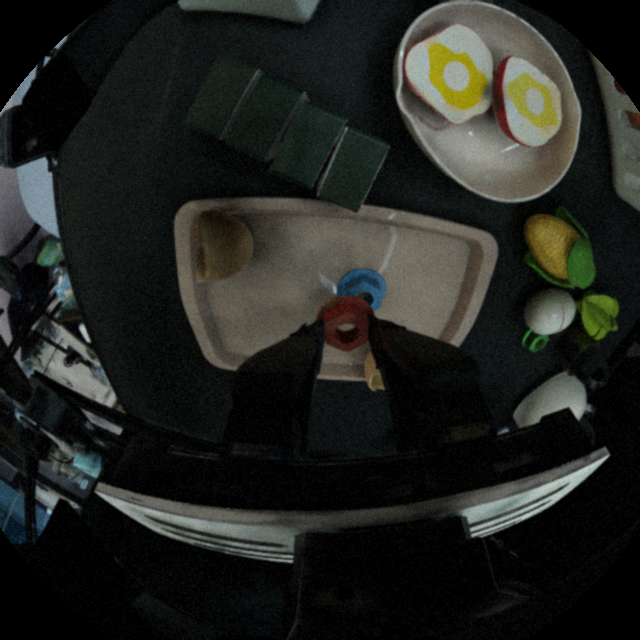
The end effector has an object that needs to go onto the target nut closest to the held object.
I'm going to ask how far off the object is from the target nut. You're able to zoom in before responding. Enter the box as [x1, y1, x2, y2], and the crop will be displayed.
[270, 240, 410, 380]
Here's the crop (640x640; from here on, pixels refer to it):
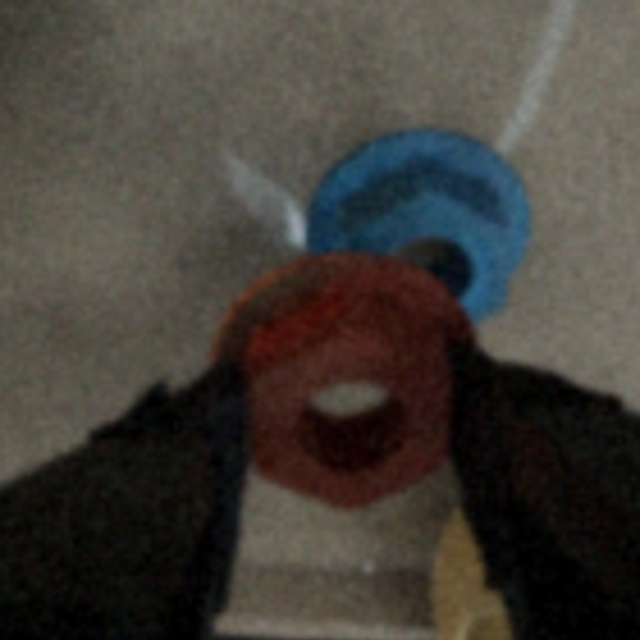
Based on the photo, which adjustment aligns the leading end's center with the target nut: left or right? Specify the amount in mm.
12.9 mm right
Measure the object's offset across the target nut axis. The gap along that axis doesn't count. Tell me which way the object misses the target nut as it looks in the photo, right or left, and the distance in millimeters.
Left, 12.9 millimeters
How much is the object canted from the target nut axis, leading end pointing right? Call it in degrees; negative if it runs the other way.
-1
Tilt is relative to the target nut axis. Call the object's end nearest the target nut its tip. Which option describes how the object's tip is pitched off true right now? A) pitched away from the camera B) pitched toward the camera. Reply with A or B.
A
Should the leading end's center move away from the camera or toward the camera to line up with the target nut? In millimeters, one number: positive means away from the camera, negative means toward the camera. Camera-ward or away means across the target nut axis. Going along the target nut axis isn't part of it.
3.3
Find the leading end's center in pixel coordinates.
(345, 367)
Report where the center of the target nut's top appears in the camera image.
(428, 275)
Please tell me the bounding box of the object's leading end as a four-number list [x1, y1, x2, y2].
[211, 248, 478, 472]
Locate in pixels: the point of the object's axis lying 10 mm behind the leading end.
(349, 412)
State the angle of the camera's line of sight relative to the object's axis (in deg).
34
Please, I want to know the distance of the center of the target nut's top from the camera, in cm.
17.3 cm
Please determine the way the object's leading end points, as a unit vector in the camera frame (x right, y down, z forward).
[0.02, -0.55, 0.83]
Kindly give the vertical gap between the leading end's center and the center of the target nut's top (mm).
21.8
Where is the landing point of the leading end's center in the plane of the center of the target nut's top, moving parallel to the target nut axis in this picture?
(335, 270)
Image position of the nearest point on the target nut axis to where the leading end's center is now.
(447, 372)
